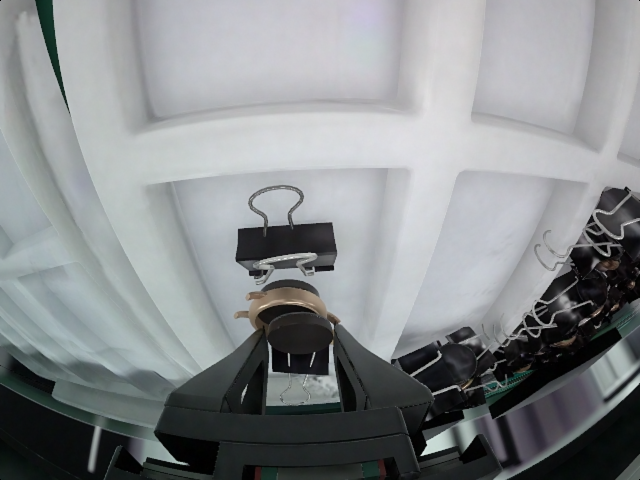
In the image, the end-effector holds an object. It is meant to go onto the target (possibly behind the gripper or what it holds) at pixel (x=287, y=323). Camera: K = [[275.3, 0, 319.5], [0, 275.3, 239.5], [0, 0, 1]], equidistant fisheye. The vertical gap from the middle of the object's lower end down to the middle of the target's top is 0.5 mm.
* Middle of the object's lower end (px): (300, 329)
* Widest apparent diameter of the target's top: 74 px
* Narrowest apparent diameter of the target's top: 40 px
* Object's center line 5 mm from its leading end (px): (300, 337)
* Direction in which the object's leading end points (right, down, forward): [-0.07, -0.65, 0.76]
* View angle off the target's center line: 57°
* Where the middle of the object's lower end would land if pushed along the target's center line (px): (300, 328)
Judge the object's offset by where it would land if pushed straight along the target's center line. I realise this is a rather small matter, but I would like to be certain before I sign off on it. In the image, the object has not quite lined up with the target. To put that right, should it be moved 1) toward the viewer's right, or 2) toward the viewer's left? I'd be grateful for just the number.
2
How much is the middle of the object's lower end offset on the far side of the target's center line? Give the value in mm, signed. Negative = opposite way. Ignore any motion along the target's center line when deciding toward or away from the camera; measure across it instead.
4.8
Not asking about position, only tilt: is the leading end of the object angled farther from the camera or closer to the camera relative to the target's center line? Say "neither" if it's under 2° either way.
neither
